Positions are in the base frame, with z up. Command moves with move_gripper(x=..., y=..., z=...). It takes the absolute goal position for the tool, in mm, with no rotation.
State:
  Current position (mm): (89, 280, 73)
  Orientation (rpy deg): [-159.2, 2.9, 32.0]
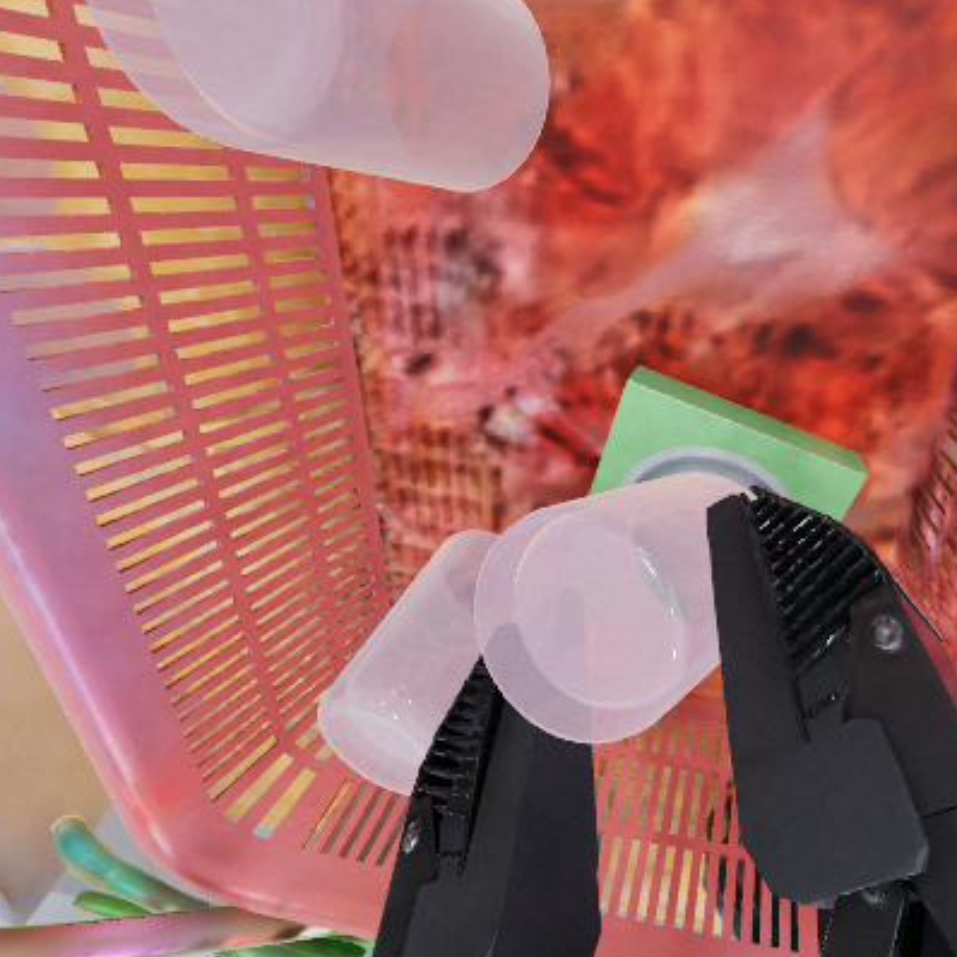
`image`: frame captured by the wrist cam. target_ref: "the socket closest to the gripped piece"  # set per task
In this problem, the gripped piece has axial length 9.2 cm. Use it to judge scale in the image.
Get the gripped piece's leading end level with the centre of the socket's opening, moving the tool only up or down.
move_gripper(x=89, y=280, z=56)
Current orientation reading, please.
[-159.2, 2.9, 32.0]
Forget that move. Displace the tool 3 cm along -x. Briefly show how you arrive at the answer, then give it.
Now at (89, 280, 73)
Move by (-30, 0, 0)
x: 89 - 30 = 59
y: 280 + 0 = 280
z: 73 + 0 = 73
So: move_gripper(x=59, y=280, z=73)
